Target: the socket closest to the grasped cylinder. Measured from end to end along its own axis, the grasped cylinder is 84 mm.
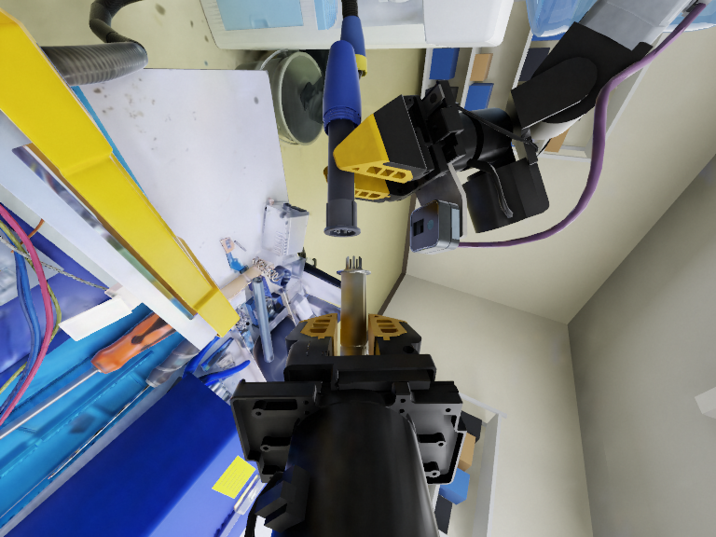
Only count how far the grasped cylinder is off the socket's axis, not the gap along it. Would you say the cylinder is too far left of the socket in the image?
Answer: No
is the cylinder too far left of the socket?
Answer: no
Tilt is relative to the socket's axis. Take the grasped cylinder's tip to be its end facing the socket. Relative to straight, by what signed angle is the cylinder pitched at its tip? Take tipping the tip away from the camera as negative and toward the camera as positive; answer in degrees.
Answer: -4°
